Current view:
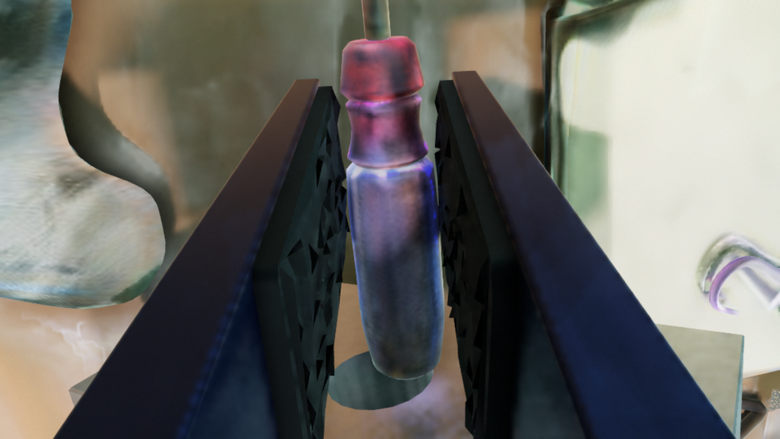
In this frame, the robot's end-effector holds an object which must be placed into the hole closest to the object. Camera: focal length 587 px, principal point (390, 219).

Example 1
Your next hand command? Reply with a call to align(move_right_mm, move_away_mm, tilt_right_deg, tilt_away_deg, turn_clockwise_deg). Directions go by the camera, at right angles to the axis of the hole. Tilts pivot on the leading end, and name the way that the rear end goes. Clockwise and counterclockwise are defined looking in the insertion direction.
align(-5.4, 2.0, -3, 5, 0)
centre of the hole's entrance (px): (379, 376)
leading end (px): (407, 362)
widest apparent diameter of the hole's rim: 107 px
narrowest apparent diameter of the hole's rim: 59 px
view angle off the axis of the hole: 58°
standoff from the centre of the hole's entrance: 3.1 mm
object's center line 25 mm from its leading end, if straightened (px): (387, 234)
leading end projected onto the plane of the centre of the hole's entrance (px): (409, 377)
